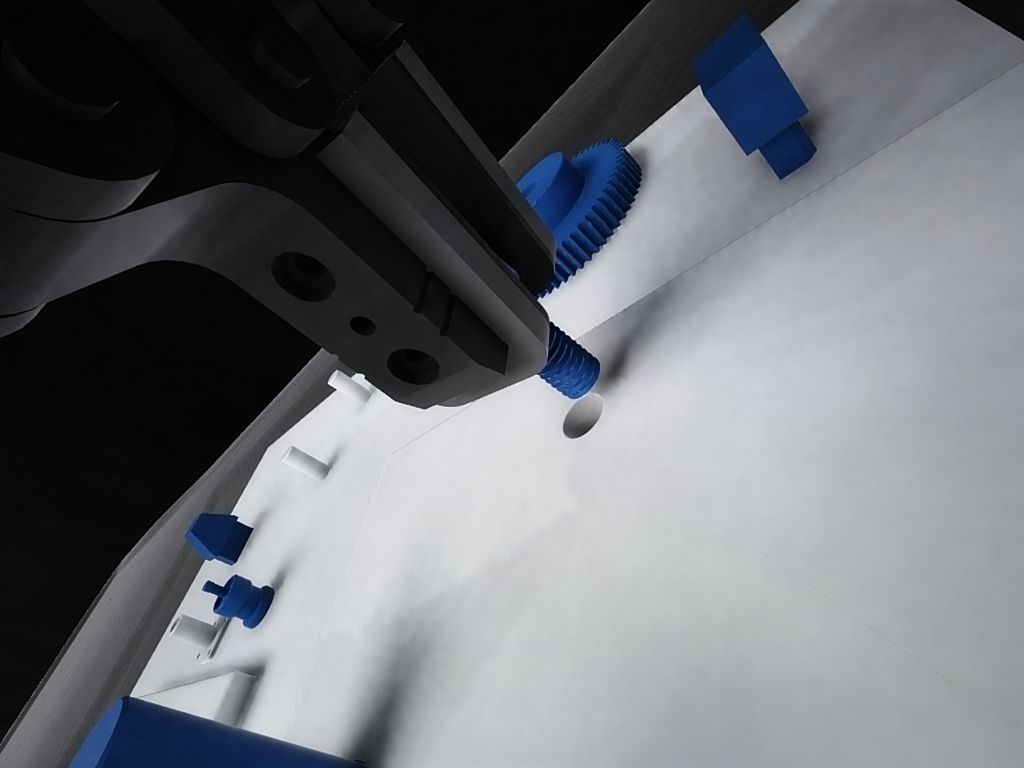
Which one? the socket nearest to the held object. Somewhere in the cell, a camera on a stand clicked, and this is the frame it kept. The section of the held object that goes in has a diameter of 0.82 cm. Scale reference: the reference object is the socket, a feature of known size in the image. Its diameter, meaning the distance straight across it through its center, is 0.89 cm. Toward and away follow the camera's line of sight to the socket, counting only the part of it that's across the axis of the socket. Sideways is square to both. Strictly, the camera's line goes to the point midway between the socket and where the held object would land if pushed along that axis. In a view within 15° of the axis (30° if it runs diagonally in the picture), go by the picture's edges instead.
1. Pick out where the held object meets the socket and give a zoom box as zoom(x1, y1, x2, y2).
zoom(530, 340, 680, 490)
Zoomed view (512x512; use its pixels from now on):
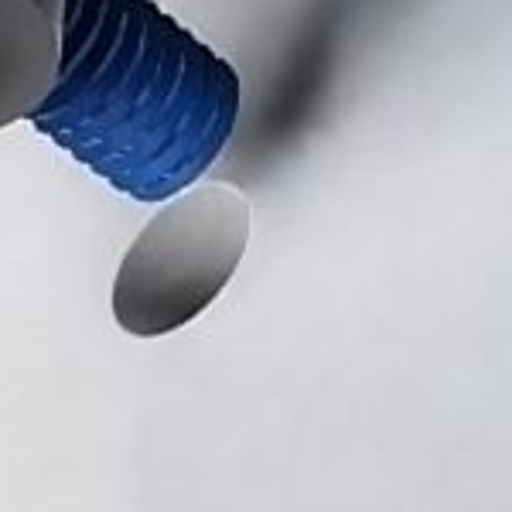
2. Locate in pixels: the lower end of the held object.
x=179, y=132
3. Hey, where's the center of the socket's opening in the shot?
x=177, y=256
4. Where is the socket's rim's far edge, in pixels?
x=142, y=225
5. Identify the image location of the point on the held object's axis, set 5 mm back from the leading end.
x=108, y=76
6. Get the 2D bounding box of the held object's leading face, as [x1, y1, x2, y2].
[117, 62, 244, 203]
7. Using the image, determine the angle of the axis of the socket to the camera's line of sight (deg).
56 deg
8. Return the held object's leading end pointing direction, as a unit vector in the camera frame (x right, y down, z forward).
[0.73, 0.53, 0.43]
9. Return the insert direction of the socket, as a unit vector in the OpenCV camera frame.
[0.72, 0.55, 0.43]
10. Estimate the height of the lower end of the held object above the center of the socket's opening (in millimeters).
5.3 mm
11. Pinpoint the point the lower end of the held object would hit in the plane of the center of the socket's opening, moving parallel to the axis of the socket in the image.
x=248, y=189
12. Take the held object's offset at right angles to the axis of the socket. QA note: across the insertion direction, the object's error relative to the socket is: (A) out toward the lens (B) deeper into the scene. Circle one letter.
A
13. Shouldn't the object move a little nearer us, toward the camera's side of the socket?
No
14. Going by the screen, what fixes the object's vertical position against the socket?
Bring it lower
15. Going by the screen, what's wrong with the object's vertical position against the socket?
It's high
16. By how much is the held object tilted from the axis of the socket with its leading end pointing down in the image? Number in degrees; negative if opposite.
-2
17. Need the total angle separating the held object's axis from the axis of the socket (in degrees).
2 deg
